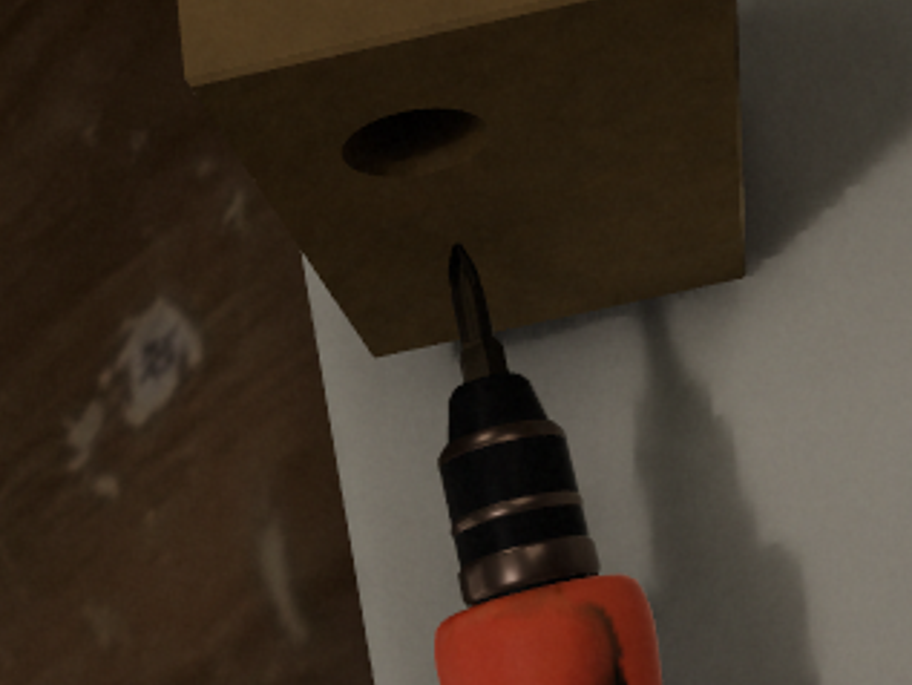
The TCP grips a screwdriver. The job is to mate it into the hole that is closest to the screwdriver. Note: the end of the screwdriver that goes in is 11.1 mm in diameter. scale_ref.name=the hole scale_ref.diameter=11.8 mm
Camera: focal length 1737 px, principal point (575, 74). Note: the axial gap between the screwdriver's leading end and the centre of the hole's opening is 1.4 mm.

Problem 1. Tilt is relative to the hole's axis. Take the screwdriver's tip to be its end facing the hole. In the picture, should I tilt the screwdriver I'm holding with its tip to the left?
No
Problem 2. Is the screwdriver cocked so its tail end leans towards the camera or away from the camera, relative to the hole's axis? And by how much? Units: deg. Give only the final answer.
4° away
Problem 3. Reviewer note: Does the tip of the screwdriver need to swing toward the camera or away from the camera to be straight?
The tip needs to swing 4° away from the camera.
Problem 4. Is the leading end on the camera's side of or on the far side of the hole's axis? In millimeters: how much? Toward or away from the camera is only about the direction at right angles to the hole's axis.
19 mm to the far side
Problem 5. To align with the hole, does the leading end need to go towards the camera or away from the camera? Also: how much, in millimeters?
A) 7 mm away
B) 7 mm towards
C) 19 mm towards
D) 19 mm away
C
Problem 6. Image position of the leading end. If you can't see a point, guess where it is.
(456, 244)
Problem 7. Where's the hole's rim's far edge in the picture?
(422, 174)
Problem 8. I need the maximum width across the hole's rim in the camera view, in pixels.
149
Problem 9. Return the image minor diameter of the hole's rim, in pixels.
65
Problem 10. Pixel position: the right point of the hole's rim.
(490, 131)
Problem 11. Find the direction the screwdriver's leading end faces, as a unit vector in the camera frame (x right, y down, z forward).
[-0.23, -0.89, 0.38]
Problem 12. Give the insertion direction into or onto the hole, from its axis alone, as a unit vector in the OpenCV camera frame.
[-0.19, -0.87, 0.46]
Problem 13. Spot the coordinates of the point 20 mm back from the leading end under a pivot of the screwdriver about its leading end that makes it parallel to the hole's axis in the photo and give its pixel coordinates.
(494, 464)
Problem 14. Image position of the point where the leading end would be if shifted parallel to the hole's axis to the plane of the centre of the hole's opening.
(454, 229)
